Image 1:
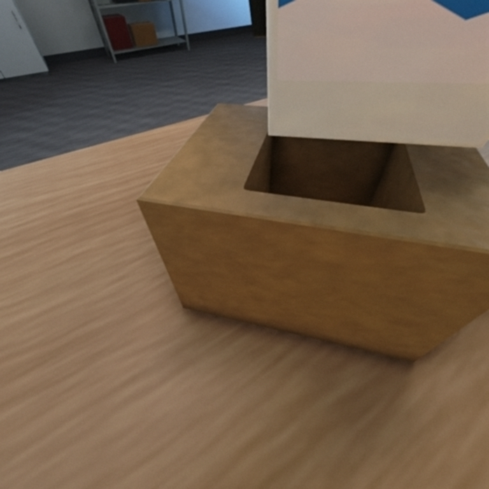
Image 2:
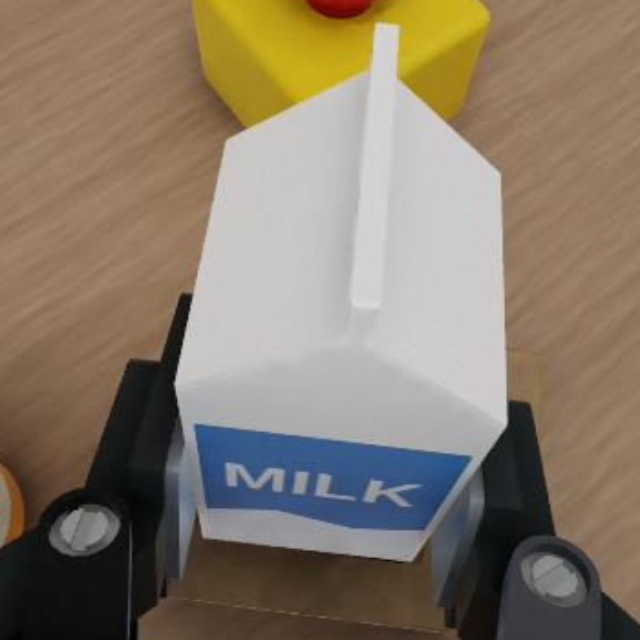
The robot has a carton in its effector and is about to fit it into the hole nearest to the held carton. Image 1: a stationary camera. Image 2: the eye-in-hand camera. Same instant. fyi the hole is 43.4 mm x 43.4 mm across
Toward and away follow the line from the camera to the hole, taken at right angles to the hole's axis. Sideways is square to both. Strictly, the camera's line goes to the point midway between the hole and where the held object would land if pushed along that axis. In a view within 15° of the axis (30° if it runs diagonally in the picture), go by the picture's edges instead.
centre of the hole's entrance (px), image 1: (331, 156)
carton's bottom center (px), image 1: (365, 90)
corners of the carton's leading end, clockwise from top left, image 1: (292, 53), (445, 52), (482, 150), (267, 137)
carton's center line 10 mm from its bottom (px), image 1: (379, 42)
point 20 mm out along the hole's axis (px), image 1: (350, 78)
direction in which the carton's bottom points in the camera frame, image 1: [0.09, 0.54, 0.84]
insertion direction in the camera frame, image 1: [0.03, 0.67, 0.75]
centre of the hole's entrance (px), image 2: (336, 454)
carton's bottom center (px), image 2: (318, 449)
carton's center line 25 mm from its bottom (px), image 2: (327, 402)
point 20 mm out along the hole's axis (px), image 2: (341, 437)
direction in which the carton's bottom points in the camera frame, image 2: [-0.08, 0.54, 0.84]
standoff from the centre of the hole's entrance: 17 mm
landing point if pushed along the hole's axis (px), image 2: (315, 462)
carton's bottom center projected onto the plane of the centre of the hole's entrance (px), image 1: (347, 153)

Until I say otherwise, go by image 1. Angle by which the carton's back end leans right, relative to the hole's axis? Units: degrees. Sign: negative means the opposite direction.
0

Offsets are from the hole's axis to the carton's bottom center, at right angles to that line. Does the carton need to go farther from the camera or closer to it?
Closer to the camera, by 3 mm.

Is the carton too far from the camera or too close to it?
Too far from the camera, by 3 mm.

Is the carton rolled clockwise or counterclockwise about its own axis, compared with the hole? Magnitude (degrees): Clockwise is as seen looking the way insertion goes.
1 degree counterclockwise

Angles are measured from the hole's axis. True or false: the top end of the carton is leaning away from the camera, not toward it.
False

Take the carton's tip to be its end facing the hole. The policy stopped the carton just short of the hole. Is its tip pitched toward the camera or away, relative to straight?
Its tip is pitched away from the camera.

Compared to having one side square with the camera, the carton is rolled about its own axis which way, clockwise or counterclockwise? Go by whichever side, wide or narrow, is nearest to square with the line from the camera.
counterclockwise

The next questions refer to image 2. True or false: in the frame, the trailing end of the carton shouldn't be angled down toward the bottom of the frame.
False

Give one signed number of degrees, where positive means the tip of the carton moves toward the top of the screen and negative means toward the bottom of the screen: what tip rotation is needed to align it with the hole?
9
